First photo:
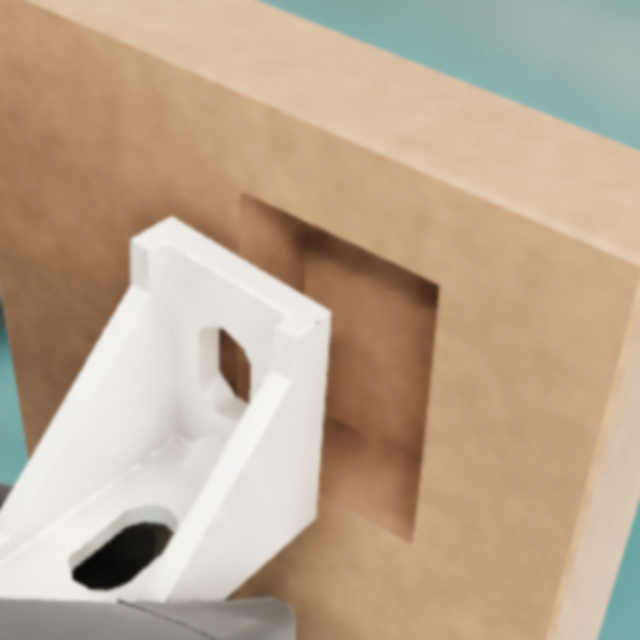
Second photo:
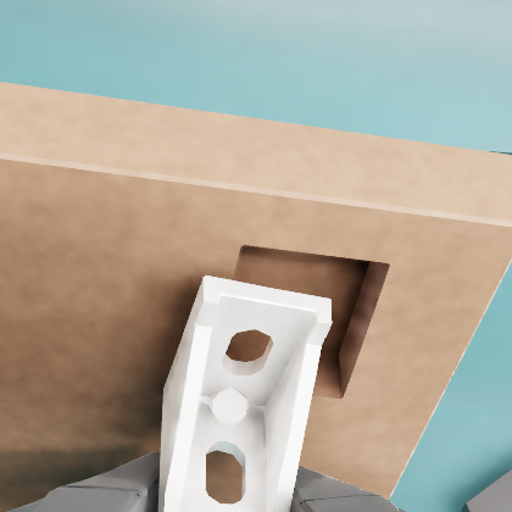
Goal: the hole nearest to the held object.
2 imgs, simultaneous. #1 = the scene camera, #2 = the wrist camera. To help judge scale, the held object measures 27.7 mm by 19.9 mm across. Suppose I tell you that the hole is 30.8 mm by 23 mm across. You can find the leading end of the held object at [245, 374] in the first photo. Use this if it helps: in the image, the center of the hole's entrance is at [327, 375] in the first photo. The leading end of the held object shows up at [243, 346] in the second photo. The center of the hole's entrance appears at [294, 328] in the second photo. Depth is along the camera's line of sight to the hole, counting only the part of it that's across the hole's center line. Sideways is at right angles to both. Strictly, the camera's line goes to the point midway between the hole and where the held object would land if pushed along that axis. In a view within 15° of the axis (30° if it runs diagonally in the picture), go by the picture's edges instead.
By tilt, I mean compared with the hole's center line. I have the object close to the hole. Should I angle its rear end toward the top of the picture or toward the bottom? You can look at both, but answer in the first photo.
Top

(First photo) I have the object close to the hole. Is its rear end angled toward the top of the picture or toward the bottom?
Bottom

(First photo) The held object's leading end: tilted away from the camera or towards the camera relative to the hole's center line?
towards

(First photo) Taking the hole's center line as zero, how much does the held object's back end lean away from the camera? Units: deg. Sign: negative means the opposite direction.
3

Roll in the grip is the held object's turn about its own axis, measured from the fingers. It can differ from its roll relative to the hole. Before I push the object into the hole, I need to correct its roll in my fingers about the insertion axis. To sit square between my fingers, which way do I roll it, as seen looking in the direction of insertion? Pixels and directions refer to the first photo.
Counterclockwise

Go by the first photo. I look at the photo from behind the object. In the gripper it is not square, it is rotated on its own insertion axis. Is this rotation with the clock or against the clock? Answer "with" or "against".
with

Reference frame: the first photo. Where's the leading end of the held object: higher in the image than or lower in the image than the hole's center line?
higher

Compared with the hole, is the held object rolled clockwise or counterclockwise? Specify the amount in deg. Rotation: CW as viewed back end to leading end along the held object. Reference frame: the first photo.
clockwise, 5°

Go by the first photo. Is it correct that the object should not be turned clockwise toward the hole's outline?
Yes

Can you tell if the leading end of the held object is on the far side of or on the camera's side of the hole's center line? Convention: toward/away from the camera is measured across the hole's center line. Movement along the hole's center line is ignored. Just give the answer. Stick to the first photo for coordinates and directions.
far side

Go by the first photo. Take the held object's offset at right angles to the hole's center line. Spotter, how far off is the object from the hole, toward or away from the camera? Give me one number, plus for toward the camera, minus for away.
-6.2 mm
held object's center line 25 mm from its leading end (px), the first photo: [32, 531]
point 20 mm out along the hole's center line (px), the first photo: [172, 489]
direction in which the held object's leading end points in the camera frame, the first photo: [0.53, -0.51, 0.68]
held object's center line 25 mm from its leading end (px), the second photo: [242, 488]
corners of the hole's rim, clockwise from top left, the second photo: [236, 244], [395, 264], [342, 399], [206, 384]
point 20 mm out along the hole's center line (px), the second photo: [298, 431]
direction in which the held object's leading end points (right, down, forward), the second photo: [0.01, -0.81, 0.59]
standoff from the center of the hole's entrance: 3.1 mm
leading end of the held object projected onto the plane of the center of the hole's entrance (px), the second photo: [243, 331]
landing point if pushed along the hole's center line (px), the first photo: [266, 360]

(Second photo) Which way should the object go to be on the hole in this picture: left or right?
right

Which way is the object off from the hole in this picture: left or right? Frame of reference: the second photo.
left
